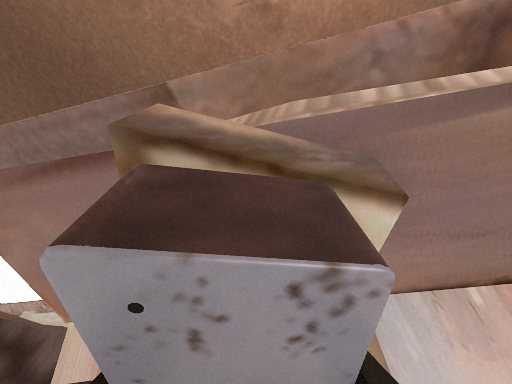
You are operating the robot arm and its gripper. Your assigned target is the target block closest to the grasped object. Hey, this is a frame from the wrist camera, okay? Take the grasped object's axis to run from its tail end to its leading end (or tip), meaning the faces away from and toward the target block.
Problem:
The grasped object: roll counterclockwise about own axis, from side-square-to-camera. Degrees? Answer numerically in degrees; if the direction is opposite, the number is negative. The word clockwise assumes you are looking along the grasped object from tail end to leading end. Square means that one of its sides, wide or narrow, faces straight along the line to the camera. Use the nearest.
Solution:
2

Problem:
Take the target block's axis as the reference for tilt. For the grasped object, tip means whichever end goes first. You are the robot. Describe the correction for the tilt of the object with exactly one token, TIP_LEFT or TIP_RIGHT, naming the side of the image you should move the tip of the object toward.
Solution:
TIP_RIGHT

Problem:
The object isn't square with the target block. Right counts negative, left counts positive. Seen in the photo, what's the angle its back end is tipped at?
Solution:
-7°

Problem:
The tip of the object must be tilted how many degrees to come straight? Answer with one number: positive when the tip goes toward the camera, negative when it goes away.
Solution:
+4°

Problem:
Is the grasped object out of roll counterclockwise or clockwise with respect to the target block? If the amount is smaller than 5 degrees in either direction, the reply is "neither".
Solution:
Counterclockwise

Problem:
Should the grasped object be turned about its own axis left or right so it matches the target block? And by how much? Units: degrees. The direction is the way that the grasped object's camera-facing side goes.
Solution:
Right, 7 degrees

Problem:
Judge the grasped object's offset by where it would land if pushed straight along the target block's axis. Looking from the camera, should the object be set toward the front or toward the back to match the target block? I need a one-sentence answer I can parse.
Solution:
It should be set toward the back.

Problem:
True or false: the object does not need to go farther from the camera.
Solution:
False

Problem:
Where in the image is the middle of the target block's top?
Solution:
(243, 292)

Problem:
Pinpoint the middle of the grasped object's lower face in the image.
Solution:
(240, 306)

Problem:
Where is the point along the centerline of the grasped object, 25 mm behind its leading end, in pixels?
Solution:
(239, 375)

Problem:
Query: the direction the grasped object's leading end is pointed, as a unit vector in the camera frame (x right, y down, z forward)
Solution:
[-0.05, -0.47, 0.88]

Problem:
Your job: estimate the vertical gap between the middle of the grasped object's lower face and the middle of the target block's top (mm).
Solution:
10.0 mm
